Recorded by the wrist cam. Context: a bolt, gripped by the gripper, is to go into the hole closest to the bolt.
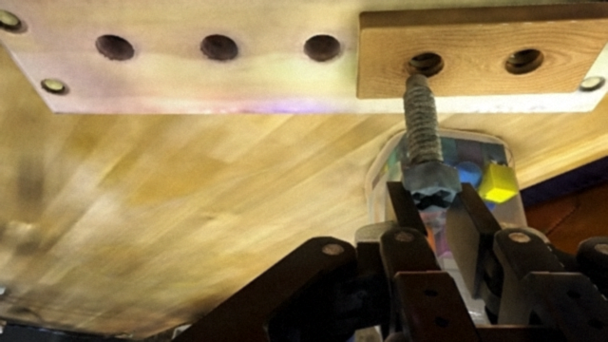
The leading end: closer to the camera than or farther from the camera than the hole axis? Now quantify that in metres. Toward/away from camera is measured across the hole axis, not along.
Farther, 0.0022 m
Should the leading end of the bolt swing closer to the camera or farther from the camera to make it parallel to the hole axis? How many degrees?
Closer, 1.0 degrees
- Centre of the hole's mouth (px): (425, 66)
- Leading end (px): (416, 80)
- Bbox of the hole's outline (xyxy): [407, 53, 443, 77]
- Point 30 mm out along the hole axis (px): (435, 132)
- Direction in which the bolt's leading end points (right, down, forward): [0.02, -0.86, 0.51]
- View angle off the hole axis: 49.7 degrees
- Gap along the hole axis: 0.0044 m
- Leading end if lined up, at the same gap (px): (426, 75)
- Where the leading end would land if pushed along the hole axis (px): (415, 71)
